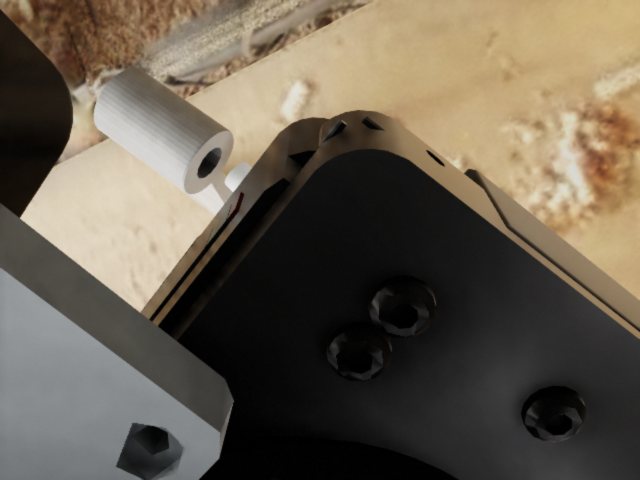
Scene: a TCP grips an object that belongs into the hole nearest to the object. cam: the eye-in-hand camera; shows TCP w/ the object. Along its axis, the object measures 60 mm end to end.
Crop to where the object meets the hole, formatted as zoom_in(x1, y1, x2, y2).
zoom_in(170, 120, 270, 220)
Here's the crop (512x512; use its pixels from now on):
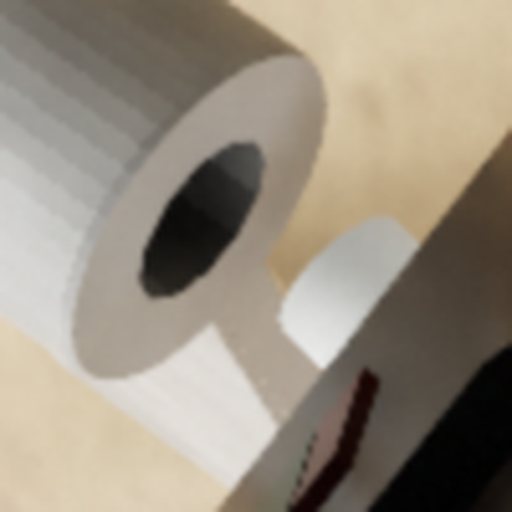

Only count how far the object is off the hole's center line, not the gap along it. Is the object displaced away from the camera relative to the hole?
Yes

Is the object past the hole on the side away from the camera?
Yes

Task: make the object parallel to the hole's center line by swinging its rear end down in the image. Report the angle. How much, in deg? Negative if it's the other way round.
-10

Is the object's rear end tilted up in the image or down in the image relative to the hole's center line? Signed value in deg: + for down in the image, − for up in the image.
10
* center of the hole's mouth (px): (203, 220)
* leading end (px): (339, 274)
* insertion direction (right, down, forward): [-0.80, -0.57, 0.20]
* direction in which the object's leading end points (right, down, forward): [-0.69, -0.69, 0.21]
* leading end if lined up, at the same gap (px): (291, 283)
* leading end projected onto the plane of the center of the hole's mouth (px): (253, 213)
